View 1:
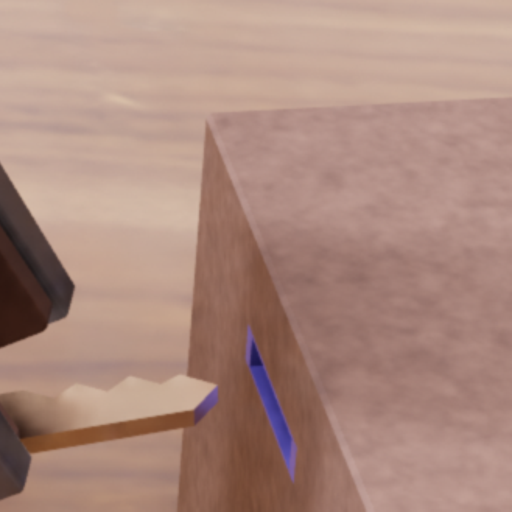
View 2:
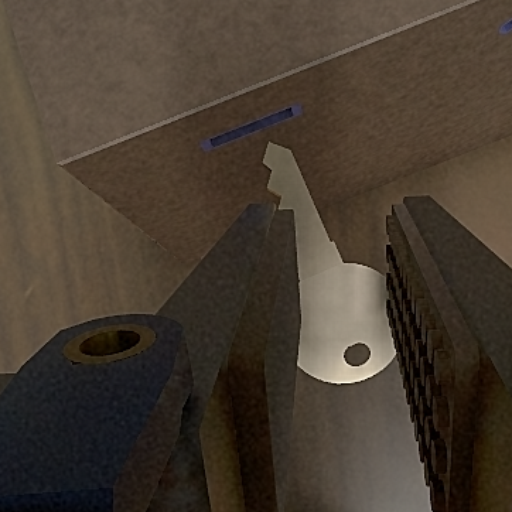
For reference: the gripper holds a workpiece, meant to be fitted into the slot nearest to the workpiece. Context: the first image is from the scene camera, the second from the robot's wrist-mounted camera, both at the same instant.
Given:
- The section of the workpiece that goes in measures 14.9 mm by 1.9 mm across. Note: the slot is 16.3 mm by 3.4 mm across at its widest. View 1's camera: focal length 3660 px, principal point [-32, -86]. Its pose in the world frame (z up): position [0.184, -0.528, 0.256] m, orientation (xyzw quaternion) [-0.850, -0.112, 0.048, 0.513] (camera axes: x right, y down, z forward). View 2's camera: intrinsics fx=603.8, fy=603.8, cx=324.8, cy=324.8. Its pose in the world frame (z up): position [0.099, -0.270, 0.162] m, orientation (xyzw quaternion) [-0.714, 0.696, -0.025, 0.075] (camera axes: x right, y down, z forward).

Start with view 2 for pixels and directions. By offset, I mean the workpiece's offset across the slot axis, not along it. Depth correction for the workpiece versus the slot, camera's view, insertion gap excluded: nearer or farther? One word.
farther

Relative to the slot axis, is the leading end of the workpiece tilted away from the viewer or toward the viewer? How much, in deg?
6° toward
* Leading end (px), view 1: [218, 394]
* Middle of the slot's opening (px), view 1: [270, 401]
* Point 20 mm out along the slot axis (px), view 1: [59, 415]
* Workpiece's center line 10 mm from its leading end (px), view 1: [112, 410]
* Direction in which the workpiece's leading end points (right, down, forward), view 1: [0.98, -0.13, 0.12]
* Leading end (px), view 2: [270, 143]
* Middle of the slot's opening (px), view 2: [251, 127]
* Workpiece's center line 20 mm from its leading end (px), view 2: [311, 245]
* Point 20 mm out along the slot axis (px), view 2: [288, 224]
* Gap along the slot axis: 6 mm
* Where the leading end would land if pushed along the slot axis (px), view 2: [259, 116]
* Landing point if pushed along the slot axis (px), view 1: [277, 390]
